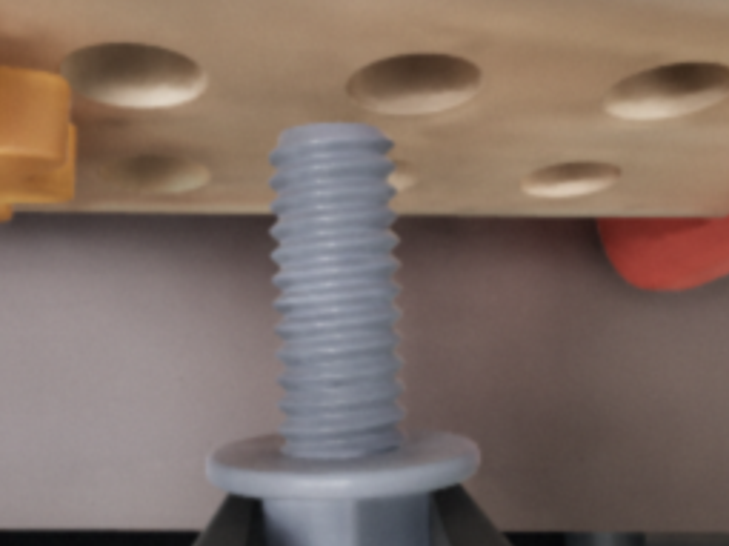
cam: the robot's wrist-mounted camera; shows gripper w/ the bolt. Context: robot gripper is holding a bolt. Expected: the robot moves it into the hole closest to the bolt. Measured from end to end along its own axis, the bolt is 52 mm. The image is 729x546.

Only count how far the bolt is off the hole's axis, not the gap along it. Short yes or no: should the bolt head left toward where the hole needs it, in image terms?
No

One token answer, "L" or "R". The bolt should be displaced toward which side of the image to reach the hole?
R

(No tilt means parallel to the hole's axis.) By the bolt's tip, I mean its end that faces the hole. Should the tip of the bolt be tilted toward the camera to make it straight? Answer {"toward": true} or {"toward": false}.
{"toward": false}

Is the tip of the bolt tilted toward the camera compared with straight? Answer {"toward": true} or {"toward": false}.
{"toward": true}

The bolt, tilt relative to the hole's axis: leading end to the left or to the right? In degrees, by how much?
right, 1°

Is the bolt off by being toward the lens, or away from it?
Toward the lens, 2.3 mm.

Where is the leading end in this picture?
(334, 132)

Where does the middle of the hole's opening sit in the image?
(414, 85)

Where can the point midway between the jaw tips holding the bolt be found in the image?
(344, 512)

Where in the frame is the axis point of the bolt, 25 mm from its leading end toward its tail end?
(342, 335)

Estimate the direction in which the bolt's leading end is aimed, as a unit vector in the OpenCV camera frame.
[-0.04, -1.00, 0.05]

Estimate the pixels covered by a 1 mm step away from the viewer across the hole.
3.5

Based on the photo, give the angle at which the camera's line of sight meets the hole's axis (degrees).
64°

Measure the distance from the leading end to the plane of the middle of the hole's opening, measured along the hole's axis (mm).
6.9 mm

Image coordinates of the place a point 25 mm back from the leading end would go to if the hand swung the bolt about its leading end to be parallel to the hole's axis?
(341, 332)

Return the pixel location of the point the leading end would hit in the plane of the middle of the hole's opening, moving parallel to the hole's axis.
(333, 82)
